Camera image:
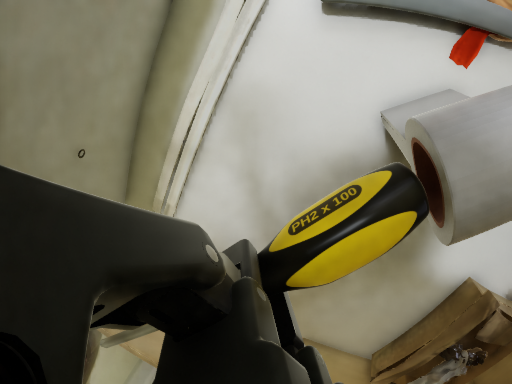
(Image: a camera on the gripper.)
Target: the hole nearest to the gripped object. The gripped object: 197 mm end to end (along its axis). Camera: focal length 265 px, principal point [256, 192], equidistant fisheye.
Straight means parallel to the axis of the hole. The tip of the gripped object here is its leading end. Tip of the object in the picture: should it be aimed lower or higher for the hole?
lower
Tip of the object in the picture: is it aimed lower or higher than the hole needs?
higher
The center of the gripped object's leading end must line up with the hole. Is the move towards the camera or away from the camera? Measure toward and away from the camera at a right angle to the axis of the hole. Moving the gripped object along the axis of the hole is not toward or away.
Away
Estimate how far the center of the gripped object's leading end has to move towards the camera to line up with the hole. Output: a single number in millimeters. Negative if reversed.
-8.1
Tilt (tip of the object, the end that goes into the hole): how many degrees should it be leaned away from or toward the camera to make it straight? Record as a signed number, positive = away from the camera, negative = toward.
-5°
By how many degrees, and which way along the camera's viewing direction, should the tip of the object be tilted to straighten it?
5° toward the camera
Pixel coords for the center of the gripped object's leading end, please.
[417, 184]
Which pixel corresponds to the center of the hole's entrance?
[427, 182]
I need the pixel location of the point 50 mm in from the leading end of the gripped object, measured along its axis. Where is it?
[303, 254]
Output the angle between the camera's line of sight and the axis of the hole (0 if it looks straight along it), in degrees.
76°
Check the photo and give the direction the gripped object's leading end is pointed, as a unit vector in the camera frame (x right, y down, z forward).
[0.81, -0.52, -0.25]
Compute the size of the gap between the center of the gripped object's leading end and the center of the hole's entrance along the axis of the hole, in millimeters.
6.4 mm
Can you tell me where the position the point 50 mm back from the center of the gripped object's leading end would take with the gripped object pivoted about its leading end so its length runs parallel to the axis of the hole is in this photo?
[293, 223]
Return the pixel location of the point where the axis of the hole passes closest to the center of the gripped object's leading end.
[413, 187]
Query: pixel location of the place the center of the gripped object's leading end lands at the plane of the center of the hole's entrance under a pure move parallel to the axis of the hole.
[432, 179]
